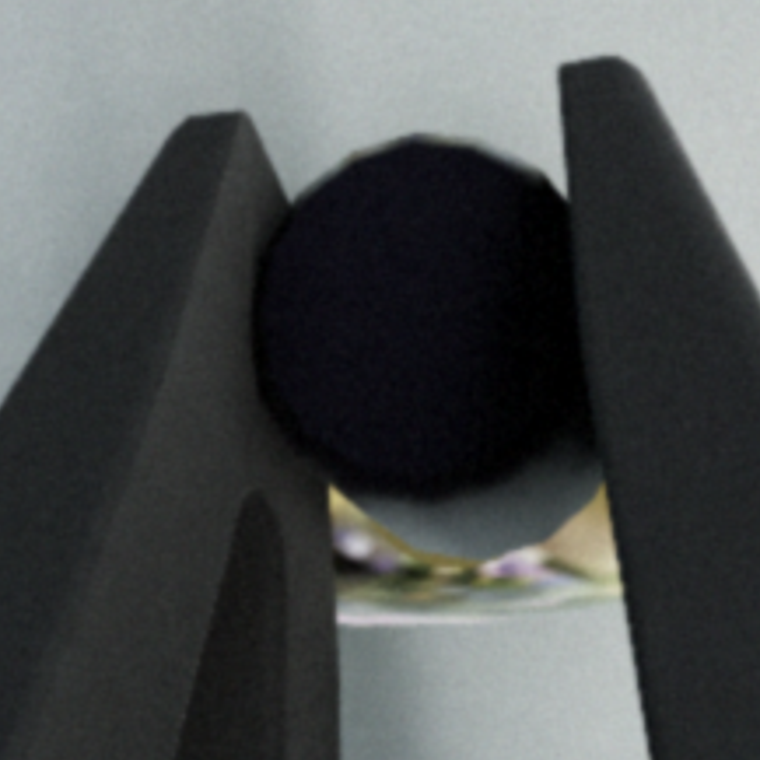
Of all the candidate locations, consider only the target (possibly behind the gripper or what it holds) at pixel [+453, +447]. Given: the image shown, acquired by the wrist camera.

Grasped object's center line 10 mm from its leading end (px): x=435, y=326
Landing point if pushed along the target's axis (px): x=469, y=387

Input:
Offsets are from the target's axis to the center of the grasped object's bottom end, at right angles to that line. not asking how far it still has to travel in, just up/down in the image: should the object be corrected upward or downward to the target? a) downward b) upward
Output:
a
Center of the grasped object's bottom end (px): x=472, y=384
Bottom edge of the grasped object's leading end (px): x=470, y=563
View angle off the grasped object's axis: 16°

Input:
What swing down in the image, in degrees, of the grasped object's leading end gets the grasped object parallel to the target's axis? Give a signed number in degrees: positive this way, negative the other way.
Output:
-13

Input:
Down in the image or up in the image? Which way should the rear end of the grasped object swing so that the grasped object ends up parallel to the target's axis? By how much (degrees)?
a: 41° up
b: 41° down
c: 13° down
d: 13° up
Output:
c
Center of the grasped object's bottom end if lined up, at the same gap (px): x=453, y=452

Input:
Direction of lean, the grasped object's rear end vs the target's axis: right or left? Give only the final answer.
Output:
Left

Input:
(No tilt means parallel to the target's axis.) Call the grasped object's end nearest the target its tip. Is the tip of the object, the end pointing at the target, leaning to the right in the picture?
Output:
Yes
